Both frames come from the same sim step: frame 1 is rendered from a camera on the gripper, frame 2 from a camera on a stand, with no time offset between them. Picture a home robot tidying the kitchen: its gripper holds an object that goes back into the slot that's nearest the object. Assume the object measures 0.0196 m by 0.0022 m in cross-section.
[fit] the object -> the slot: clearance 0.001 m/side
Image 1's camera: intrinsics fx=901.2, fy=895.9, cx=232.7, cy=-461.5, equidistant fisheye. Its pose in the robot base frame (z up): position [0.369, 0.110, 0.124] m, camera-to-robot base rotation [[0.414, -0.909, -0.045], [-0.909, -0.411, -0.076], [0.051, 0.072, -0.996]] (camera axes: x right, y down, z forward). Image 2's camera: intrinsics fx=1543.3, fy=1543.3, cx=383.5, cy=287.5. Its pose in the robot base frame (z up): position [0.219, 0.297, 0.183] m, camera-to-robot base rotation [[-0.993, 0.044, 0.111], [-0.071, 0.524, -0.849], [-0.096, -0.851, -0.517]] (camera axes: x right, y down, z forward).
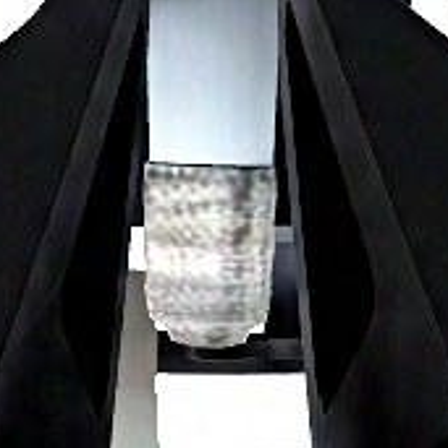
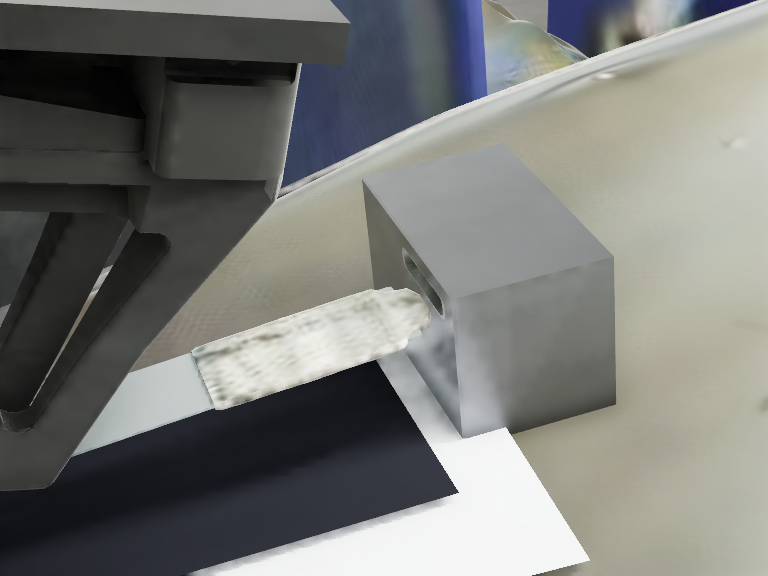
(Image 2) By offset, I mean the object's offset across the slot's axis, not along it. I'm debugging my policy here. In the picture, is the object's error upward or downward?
Downward
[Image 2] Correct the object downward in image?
No
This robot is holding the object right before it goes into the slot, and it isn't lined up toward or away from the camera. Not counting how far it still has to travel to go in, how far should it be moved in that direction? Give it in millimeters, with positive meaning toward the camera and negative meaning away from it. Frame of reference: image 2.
-7.0 mm
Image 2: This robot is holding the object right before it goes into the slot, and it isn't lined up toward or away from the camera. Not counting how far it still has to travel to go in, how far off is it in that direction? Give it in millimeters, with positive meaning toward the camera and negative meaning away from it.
+7.0 mm
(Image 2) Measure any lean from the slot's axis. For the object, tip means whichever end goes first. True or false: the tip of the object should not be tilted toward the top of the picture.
True
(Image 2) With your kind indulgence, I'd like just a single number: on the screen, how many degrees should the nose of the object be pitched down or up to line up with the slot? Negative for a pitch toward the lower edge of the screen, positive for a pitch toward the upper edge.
-4°
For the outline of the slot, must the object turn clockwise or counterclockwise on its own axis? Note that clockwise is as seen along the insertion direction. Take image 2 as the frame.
Counterclockwise
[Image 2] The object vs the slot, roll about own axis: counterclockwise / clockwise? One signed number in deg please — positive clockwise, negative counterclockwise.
3
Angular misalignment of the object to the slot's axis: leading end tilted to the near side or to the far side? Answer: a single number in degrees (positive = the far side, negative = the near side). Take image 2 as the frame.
-2
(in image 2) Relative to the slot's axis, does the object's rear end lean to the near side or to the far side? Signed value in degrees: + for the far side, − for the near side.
2
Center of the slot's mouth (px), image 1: (257, 349)
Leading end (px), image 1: (207, 343)
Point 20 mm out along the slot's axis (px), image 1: (263, 284)
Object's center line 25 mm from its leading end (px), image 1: (208, 249)
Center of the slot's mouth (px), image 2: (422, 282)
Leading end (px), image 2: (424, 305)
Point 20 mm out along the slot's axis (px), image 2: (324, 308)
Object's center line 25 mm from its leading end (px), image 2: (299, 347)
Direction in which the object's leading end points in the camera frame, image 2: [0.93, -0.31, 0.19]
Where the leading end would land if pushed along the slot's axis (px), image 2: (437, 302)
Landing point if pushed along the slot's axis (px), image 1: (207, 351)
